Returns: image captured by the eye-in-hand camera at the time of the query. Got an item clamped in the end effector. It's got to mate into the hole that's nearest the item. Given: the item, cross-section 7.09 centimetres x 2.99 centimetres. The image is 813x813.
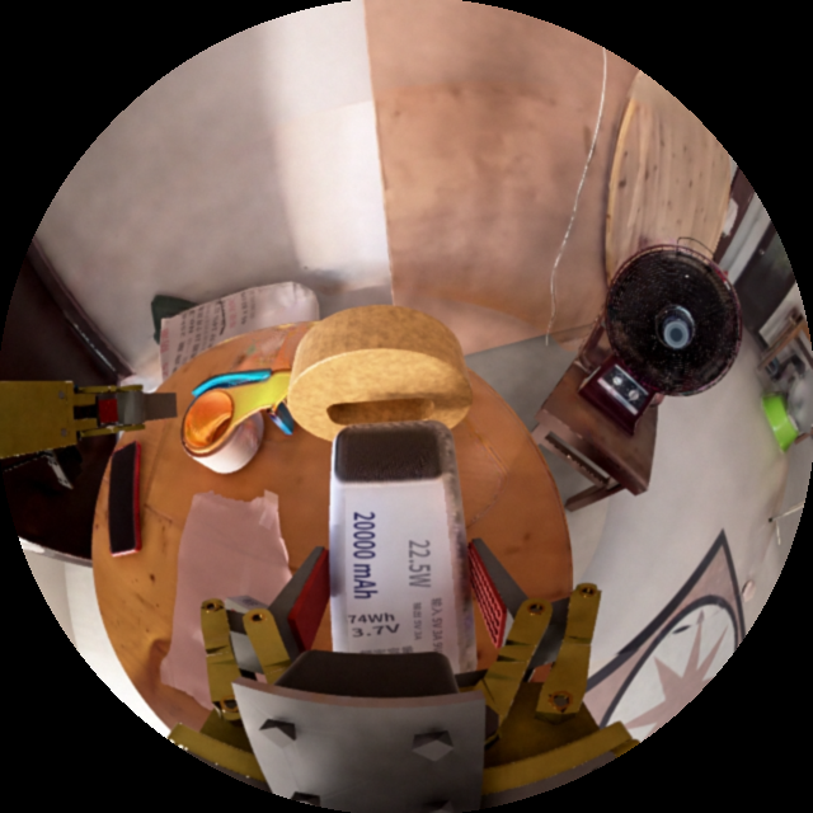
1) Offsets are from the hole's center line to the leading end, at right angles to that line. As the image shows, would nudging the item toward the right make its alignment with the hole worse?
Yes
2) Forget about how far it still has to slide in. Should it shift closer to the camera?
No
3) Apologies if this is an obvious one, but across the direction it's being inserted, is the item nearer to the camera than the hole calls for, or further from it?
nearer
